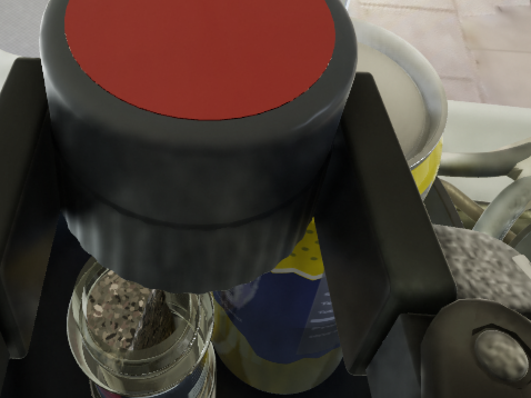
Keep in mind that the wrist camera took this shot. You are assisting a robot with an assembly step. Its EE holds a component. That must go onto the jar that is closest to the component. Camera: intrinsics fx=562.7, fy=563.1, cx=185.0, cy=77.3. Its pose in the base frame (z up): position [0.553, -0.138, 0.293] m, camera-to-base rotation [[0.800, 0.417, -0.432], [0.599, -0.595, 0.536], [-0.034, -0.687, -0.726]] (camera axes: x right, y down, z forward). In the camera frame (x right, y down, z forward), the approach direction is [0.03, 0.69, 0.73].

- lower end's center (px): (187, 167)
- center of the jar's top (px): (136, 293)
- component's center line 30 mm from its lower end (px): (198, 37)
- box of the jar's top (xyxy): [71, 234, 199, 362]
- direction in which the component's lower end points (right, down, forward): [-0.05, 0.68, 0.73]
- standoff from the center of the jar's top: 64.0 mm
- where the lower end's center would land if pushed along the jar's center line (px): (195, 311)
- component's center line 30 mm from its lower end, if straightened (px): (180, 36)
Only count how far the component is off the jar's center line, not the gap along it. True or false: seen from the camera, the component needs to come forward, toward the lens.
False
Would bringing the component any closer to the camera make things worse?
Yes
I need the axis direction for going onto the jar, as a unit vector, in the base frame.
[0.00, 0.00, -1.00]
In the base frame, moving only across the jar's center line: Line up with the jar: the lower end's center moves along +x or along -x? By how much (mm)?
-x, 15.3 mm
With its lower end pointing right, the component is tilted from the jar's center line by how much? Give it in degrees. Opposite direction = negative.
-4.4
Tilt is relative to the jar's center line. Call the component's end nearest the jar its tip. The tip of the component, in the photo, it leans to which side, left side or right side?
left
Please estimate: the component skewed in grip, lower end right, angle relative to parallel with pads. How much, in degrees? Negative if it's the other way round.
-0.1
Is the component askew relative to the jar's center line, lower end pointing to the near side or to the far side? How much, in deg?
far side, 1.1°
